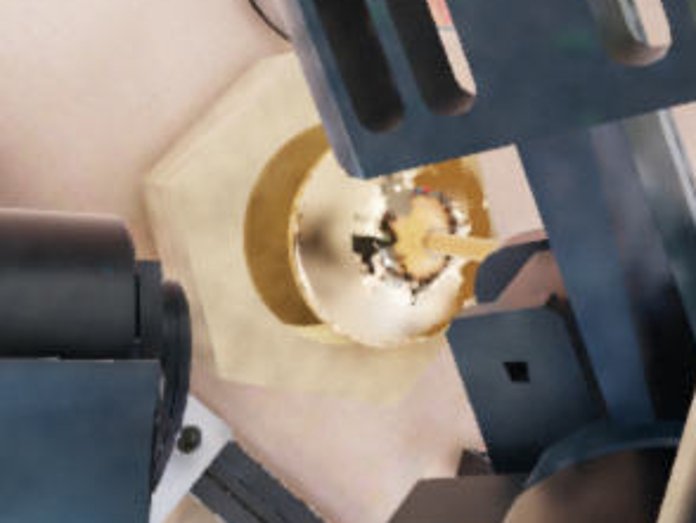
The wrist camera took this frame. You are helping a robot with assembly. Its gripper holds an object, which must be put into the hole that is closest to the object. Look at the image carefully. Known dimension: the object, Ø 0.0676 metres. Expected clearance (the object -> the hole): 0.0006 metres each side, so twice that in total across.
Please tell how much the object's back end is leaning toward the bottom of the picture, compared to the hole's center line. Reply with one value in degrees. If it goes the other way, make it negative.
-1
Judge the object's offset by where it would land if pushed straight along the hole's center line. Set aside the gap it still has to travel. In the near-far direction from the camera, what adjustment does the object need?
Move it nearer the camera.
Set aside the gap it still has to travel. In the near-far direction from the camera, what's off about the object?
It's too far from the camera.
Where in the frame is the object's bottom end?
[390, 234]
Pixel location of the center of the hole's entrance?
[350, 230]
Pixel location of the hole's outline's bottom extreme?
[327, 343]
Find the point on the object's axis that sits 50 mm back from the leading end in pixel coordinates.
[468, 247]
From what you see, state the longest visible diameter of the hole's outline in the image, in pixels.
227 px
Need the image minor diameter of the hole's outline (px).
204 px
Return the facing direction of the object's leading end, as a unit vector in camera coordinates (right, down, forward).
[-0.41, 0.08, 0.91]
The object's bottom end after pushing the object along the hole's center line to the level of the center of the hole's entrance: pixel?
[389, 234]
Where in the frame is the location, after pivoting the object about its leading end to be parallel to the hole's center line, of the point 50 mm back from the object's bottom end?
[469, 251]
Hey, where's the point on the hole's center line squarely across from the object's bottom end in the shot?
[351, 230]
